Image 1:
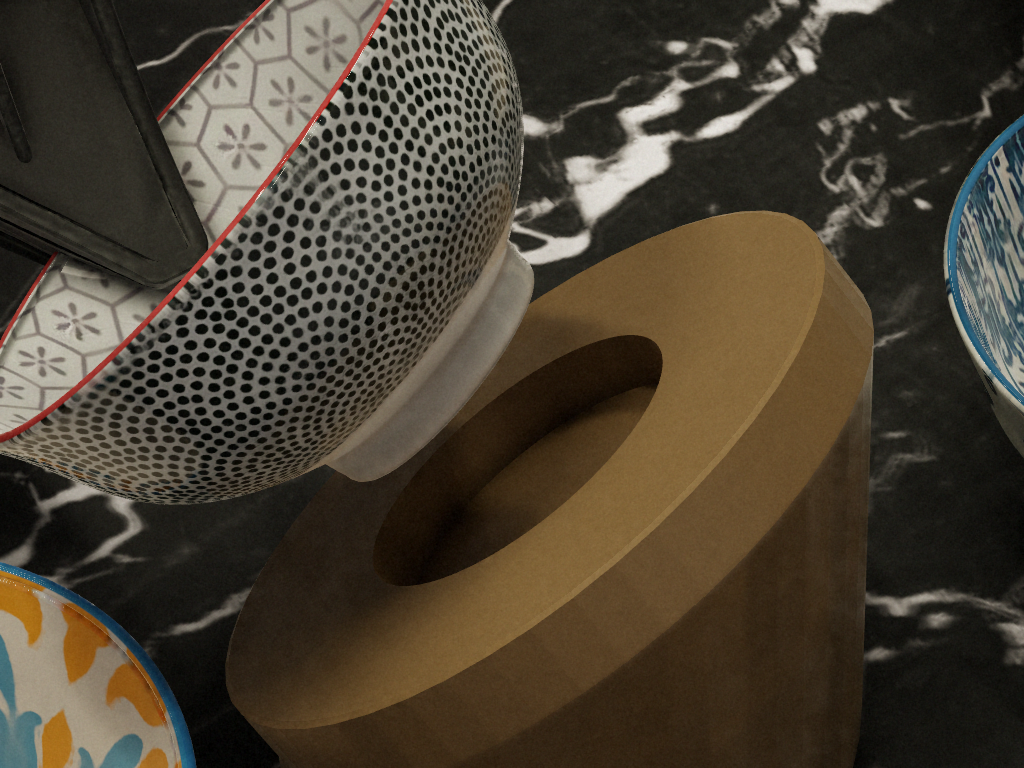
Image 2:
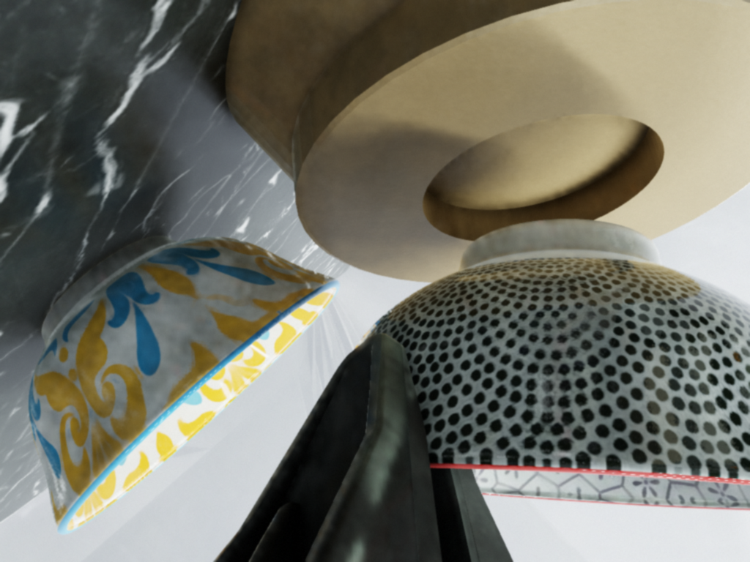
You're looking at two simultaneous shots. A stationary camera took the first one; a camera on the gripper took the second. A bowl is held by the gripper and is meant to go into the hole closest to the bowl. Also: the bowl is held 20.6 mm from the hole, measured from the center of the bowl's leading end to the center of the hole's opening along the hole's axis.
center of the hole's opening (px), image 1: (515, 458)
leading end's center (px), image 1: (444, 374)
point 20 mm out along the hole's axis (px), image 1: (447, 375)
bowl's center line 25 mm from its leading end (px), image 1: (336, 285)
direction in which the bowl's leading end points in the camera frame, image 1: [0.74, 0.61, 0.27]
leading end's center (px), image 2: (555, 257)
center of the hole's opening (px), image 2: (539, 188)
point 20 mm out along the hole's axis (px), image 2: (556, 255)
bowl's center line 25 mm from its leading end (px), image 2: (558, 351)
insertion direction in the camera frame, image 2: [-0.12, -0.92, 0.38]
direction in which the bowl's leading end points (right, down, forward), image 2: [0.07, -0.94, 0.34]
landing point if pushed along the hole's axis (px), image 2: (538, 189)
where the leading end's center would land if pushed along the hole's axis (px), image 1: (515, 459)
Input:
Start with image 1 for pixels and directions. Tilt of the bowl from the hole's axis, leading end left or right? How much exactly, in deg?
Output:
11° right
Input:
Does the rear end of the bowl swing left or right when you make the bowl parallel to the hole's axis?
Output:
right
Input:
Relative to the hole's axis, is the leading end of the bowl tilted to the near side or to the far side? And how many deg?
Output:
3° to the near side
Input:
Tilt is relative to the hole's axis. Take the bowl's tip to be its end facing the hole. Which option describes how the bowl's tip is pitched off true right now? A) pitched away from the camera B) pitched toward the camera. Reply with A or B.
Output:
B
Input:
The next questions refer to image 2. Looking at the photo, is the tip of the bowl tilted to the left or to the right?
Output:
To the right.
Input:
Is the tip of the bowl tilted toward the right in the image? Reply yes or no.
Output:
yes
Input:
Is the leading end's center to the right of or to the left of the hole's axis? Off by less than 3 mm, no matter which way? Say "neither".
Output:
neither
